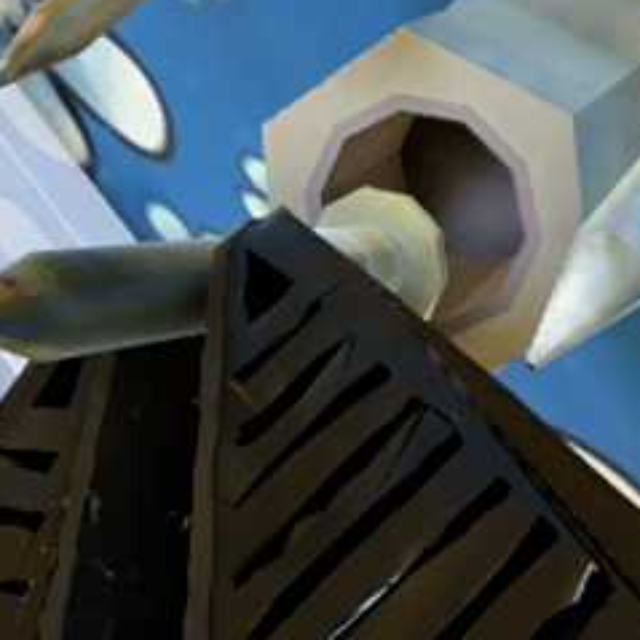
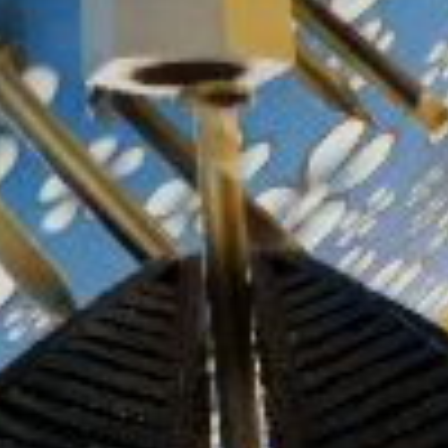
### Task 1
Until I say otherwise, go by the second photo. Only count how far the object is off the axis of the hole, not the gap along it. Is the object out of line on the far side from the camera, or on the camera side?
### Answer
On the camera side, 1.7 mm.
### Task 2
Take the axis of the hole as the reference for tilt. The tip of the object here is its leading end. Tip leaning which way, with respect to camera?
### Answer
Toward the camera.
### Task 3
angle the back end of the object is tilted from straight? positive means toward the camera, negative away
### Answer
-10.3°
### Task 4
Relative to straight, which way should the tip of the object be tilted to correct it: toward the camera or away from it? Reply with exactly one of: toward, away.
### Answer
away
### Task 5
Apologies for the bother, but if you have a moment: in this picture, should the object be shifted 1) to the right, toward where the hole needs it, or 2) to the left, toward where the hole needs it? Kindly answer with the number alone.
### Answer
2
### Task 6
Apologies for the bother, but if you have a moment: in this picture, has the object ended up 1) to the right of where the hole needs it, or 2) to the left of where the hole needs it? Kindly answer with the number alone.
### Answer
1
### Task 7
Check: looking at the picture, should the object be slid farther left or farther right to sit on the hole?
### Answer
Farther left
